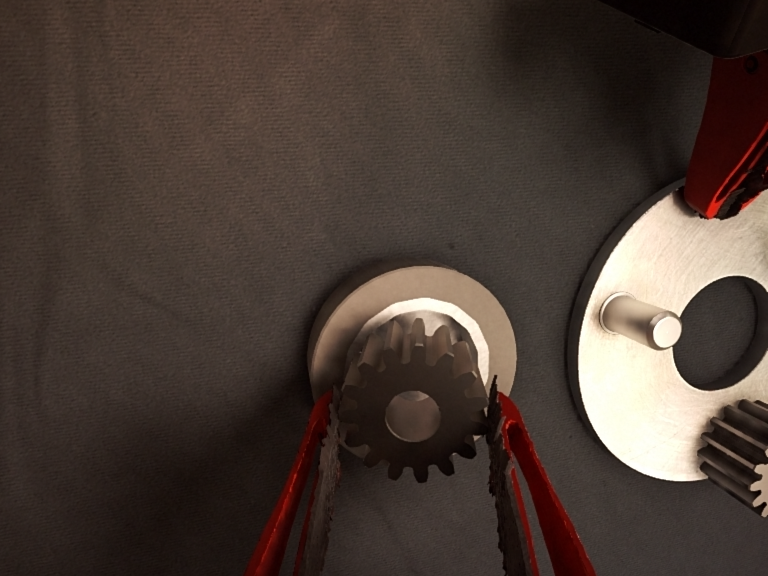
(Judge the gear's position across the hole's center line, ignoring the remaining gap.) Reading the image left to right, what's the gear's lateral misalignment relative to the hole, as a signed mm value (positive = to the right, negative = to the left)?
-3.6 mm
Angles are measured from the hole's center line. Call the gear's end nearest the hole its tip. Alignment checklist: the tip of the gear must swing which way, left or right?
left
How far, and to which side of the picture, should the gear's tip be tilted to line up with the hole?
16° to the left
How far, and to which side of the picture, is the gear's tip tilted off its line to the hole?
16° to the right
